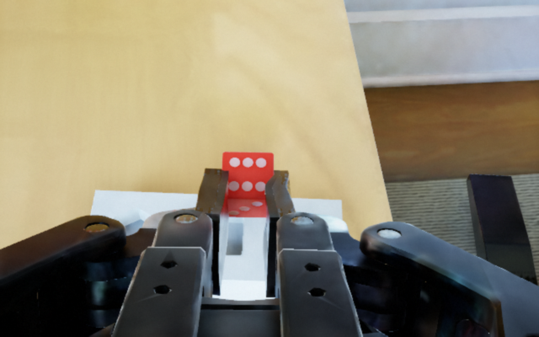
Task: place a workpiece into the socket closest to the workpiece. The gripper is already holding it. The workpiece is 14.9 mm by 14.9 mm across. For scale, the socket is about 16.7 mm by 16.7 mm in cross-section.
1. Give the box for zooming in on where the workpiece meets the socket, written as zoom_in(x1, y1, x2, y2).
zoom_in(130, 150, 310, 330)
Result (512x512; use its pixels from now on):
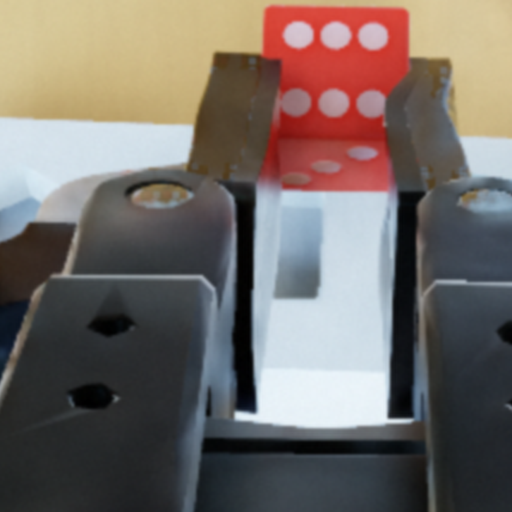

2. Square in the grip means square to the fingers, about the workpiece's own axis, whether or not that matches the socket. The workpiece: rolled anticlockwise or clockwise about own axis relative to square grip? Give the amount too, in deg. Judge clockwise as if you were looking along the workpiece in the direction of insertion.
0 degrees

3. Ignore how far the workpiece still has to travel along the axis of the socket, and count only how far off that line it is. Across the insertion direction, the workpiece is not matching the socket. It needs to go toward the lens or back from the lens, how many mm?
Back from the lens, 1.5 mm.

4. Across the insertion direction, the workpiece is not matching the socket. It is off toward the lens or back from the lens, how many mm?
Toward the lens, 1.5 mm.

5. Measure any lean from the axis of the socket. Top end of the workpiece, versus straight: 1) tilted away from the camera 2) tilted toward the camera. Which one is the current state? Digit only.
2

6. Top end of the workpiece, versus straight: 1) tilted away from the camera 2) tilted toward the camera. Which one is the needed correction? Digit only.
1

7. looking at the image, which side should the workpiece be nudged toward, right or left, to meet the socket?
left

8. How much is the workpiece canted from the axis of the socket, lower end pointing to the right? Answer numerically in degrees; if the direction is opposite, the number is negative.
+1
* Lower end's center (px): [335, 129]
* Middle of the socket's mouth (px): [252, 233]
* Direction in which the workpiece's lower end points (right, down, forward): [-0.02, 0.45, 0.89]

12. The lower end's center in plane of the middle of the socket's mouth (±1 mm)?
No
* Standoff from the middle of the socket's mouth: 27.2 mm
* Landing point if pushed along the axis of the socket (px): [334, 241]
